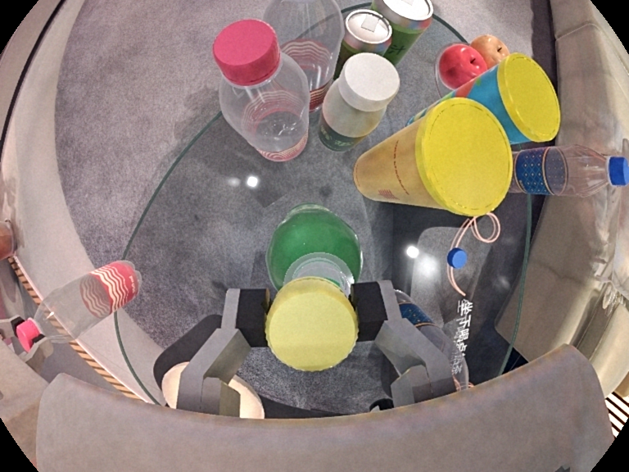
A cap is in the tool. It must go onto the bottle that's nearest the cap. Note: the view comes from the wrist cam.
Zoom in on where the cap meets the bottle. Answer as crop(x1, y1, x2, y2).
crop(230, 220, 360, 350)
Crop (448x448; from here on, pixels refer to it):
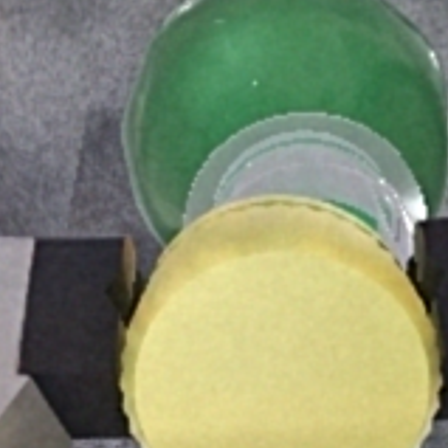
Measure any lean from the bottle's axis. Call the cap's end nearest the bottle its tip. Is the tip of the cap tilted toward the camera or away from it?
away
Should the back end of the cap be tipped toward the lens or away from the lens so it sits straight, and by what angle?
Away from the lens, 10°
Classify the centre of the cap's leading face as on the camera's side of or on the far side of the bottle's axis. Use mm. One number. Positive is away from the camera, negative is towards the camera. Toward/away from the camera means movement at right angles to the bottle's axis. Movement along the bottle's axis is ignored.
+2.7
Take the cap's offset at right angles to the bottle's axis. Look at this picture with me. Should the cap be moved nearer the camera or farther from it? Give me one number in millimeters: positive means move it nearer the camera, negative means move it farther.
+2.7 mm
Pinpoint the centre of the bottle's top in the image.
[314, 286]
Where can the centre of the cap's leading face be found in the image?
[278, 329]
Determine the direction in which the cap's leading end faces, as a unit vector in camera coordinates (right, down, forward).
[-0.03, 0.00, 1.00]
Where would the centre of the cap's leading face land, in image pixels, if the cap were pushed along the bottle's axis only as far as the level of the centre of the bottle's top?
[276, 311]
